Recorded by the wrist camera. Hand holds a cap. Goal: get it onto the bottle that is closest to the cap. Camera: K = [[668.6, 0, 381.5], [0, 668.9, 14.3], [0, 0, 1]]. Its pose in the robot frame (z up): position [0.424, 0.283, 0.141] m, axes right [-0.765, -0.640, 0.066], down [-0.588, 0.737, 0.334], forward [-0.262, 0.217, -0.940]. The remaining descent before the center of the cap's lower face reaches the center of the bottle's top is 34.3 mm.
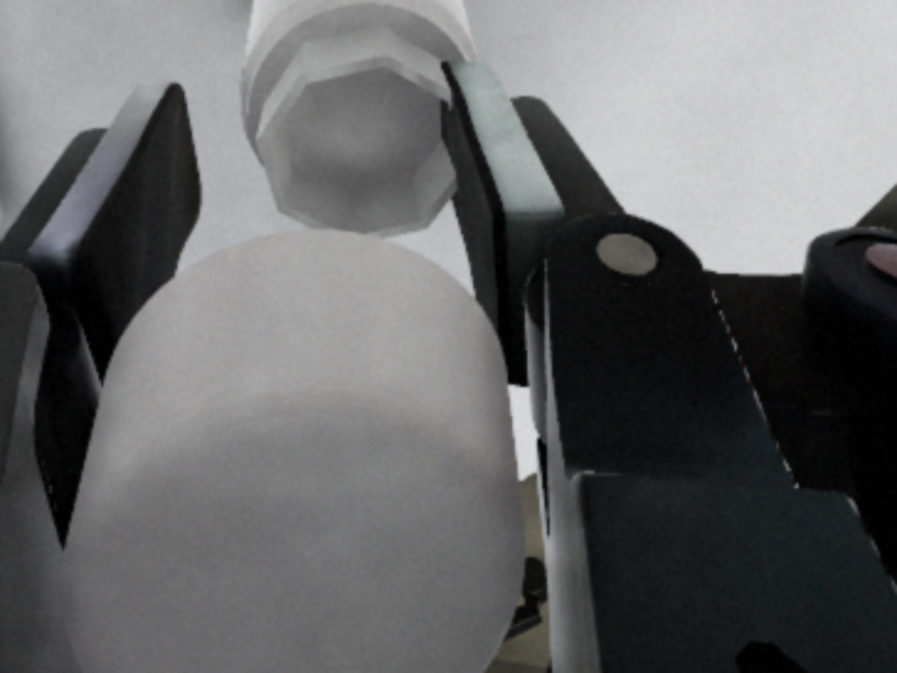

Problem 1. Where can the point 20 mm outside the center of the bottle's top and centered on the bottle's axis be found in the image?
(374, 262)

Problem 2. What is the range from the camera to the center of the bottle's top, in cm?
8.8 cm

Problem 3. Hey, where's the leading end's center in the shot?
(308, 416)

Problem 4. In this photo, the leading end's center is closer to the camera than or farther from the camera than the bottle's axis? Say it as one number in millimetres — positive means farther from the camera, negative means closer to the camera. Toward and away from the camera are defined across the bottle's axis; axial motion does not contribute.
+3.0

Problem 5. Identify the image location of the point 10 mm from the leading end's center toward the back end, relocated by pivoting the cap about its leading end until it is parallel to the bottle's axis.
(302, 551)

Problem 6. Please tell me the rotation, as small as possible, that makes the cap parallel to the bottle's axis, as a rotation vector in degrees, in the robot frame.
[-4, -3, 0]

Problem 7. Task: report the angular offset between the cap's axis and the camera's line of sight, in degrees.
45°

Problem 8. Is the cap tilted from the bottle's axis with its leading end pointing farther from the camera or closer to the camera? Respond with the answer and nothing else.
Farther

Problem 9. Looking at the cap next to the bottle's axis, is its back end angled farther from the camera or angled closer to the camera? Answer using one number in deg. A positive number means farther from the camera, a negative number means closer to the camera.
-5

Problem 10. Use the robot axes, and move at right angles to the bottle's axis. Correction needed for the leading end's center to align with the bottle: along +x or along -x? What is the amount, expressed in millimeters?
-x, 2.9 mm

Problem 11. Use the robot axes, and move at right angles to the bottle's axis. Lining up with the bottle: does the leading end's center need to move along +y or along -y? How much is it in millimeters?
-y, 6.2 mm

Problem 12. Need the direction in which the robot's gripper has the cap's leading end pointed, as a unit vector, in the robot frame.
[-0.05, 0.07, -1.00]

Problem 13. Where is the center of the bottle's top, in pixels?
(366, 155)

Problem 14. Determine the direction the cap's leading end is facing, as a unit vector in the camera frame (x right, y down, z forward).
[-0.07, -0.25, 0.97]

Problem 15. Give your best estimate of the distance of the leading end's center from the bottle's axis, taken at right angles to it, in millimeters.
6.9 mm
